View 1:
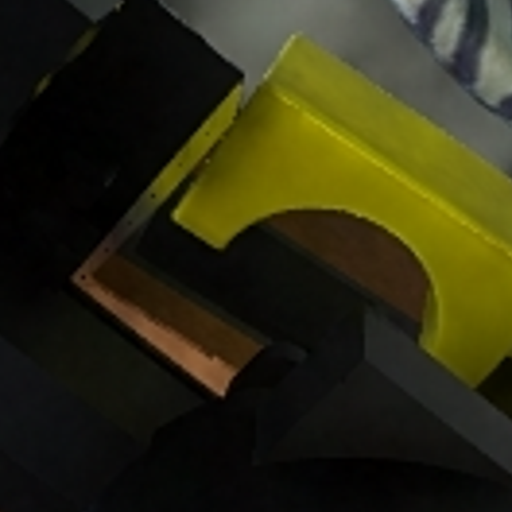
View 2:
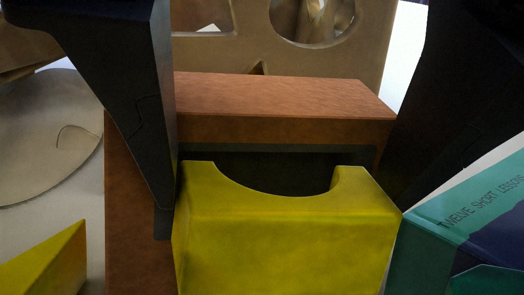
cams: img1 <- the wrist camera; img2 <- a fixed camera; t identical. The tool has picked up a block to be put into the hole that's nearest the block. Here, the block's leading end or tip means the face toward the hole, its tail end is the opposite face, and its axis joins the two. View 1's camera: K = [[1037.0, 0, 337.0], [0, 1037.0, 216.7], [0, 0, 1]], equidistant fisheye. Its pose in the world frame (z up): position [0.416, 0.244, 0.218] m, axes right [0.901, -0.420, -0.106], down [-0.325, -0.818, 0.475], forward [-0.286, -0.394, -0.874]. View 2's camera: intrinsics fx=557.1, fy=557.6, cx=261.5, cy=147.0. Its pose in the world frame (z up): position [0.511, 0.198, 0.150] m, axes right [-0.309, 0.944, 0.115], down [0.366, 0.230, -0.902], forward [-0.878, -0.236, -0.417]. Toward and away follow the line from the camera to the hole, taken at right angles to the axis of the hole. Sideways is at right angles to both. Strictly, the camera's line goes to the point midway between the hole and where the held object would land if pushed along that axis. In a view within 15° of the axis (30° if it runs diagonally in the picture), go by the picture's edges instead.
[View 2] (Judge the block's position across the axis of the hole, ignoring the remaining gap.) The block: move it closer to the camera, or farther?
Farther

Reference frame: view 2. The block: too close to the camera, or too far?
Too close

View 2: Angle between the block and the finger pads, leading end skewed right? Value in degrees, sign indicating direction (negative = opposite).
-8

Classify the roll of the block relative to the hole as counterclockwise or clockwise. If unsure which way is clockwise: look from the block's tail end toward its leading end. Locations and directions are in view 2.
Clockwise

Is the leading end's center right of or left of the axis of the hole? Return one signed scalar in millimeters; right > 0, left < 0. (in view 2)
0

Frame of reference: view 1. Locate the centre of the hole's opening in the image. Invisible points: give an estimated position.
(295, 299)

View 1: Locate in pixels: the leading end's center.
(331, 275)

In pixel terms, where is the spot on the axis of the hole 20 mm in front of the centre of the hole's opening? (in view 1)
(356, 226)

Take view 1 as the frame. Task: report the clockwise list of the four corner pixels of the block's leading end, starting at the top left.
(212, 150), (466, 319), (459, 408), (168, 220)

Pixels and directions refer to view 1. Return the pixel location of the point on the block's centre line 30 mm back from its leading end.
(428, 155)

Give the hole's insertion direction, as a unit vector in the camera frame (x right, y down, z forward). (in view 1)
[-0.57, 0.69, 0.44]

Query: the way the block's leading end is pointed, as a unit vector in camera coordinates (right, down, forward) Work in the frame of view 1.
[-0.55, 0.70, 0.45]

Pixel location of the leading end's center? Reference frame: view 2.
(268, 202)

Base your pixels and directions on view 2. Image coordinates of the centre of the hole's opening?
(265, 192)

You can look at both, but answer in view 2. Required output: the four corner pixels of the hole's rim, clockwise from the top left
(176, 150), (358, 152), (343, 228), (172, 232)

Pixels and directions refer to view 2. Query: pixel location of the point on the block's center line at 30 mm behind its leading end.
(294, 257)

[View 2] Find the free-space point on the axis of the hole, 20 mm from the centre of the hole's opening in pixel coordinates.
(279, 224)

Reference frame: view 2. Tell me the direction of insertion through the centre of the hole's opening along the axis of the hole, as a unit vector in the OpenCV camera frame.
[-0.20, -0.43, 0.88]

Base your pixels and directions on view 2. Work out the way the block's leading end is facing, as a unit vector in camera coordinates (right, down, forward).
[-0.23, -0.43, 0.88]

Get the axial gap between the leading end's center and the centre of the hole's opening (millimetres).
10 mm

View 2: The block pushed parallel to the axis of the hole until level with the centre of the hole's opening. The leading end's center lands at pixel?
(262, 186)

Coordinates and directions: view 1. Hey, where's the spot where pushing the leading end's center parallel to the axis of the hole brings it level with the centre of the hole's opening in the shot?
(300, 310)

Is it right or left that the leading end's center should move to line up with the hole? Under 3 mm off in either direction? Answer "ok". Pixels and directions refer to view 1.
ok

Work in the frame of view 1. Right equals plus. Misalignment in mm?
2 mm

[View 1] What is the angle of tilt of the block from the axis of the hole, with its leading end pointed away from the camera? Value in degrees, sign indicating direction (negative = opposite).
1
